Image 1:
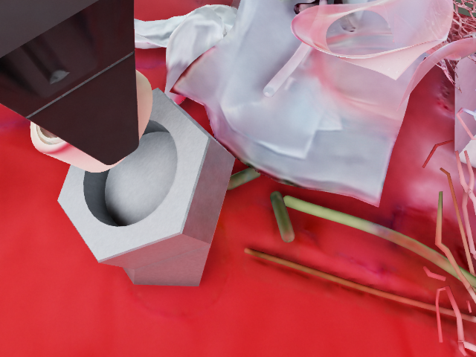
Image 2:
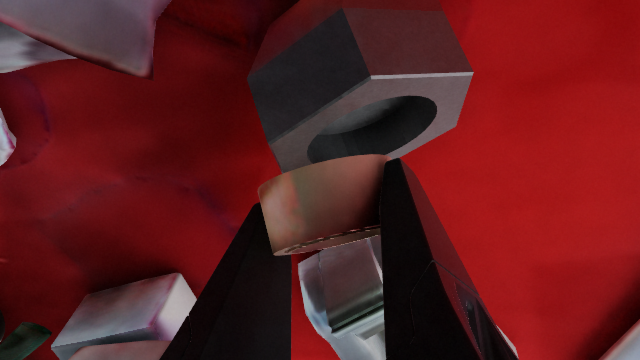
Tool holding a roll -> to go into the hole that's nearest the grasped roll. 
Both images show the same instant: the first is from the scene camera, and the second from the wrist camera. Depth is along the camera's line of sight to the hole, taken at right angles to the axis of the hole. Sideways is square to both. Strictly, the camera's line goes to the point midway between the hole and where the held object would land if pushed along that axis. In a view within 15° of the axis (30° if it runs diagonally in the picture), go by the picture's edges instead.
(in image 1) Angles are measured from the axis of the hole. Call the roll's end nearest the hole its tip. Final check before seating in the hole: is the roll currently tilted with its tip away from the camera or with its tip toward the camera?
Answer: It is tilted with its tip 8° toward the camera.
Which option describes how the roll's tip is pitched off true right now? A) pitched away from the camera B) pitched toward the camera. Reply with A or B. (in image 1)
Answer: B
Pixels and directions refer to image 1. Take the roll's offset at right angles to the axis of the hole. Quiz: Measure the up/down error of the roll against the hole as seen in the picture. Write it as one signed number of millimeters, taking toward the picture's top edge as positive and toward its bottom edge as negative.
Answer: +11.6 mm
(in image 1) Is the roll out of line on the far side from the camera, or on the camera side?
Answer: On the far side from the camera, 10.7 mm.
